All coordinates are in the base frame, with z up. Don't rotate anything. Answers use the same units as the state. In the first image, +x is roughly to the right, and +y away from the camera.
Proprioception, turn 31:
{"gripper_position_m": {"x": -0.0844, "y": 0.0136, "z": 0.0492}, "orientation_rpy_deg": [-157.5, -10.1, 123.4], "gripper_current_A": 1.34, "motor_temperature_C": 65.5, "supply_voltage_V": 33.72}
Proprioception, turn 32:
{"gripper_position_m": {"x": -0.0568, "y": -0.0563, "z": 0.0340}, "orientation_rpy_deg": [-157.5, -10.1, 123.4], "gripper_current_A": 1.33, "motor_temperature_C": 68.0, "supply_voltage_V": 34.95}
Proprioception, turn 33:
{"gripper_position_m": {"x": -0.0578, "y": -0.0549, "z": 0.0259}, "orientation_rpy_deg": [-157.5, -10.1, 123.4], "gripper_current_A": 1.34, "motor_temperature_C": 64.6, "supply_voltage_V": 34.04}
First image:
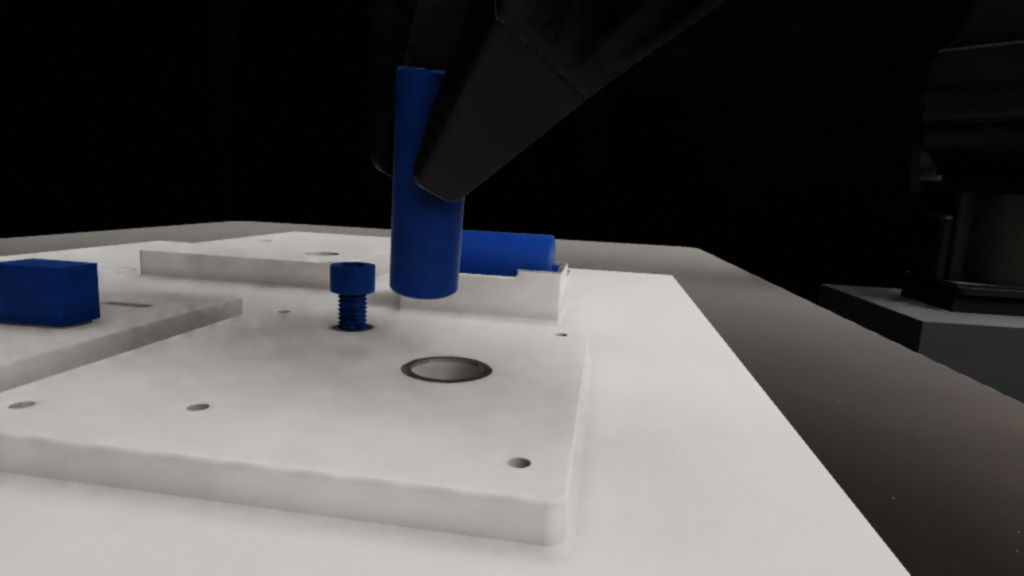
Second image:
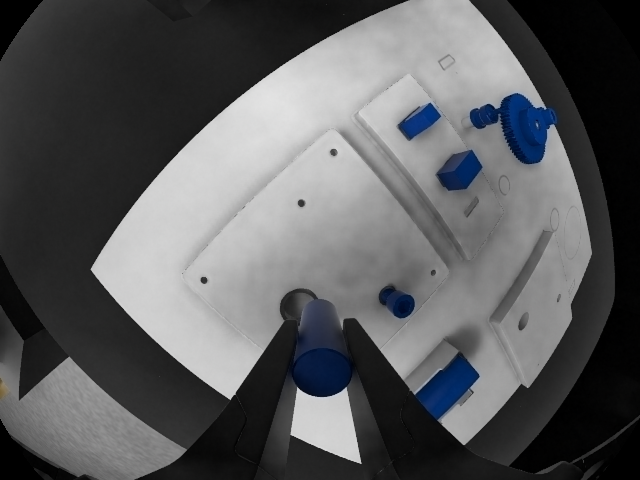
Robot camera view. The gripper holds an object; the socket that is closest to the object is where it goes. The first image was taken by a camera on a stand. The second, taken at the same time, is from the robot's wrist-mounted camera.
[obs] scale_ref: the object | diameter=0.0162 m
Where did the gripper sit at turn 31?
{"x": -0.0844, "y": 0.0136, "z": 0.0492}

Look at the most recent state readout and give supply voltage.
34.04 V
